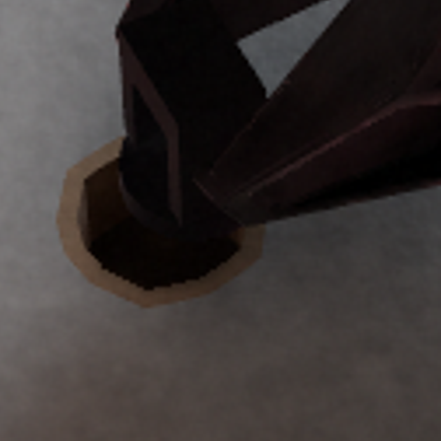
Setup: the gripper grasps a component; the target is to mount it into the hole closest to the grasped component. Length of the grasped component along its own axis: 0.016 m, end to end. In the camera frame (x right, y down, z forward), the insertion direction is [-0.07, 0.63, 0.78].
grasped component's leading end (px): (194, 182)
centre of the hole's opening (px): (162, 213)
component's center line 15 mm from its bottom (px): (191, 65)
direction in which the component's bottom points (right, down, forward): [-0.07, 0.62, 0.78]
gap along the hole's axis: 9 mm
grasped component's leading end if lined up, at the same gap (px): (160, 149)
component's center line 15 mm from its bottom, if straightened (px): (192, 64)
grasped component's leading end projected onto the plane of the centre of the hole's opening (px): (196, 245)
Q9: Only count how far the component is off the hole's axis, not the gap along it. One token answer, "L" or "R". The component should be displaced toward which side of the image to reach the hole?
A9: L
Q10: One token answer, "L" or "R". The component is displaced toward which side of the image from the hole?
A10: R
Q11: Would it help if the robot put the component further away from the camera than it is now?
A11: Yes
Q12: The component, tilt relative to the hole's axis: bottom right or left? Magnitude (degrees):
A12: 0 degrees
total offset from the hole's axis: 4 mm
